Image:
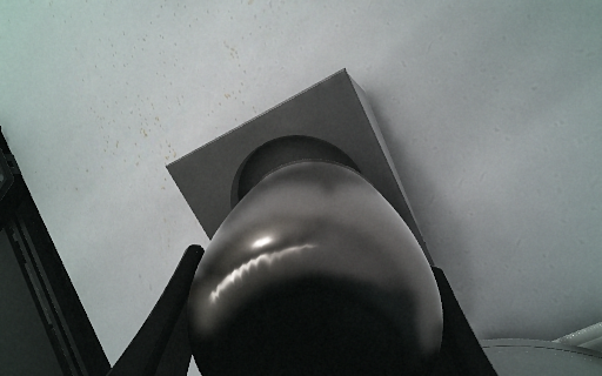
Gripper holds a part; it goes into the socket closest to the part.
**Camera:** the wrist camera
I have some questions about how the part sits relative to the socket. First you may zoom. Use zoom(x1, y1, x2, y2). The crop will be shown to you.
zoom(140, 26, 490, 376)
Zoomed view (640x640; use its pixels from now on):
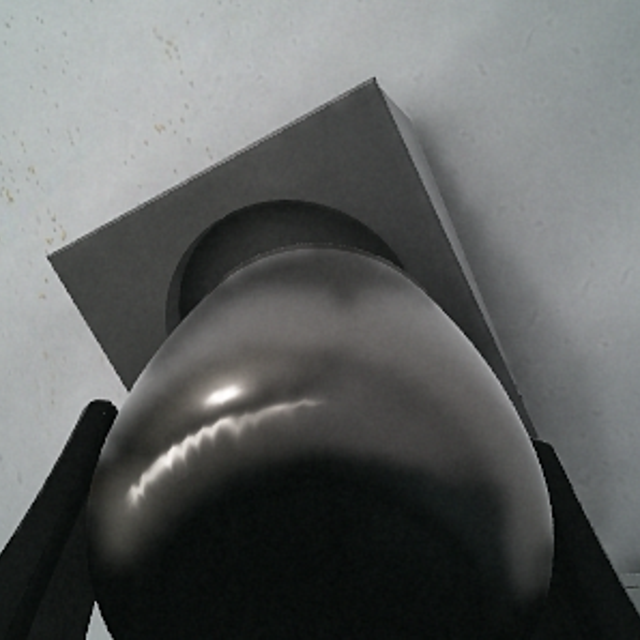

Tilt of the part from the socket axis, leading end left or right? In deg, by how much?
Left, 6 degrees

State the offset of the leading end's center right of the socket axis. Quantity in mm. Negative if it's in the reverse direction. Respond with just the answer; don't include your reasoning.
11.2

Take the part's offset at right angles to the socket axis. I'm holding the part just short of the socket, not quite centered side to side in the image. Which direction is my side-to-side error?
Rightward.

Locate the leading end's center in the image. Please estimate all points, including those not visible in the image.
x=316, y=377

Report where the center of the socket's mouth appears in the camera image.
x=289, y=329

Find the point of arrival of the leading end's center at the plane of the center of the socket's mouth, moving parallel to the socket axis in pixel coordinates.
x=323, y=349

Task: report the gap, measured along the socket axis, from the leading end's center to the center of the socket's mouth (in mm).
19.4 mm

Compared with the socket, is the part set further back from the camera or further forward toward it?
Further back

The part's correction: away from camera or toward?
Toward the camera.

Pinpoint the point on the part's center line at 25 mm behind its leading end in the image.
x=316, y=428

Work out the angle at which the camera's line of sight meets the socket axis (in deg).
21 degrees

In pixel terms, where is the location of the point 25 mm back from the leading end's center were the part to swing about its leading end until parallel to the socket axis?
x=305, y=425

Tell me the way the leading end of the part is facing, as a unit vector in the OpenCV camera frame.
[0.04, -0.30, 0.95]
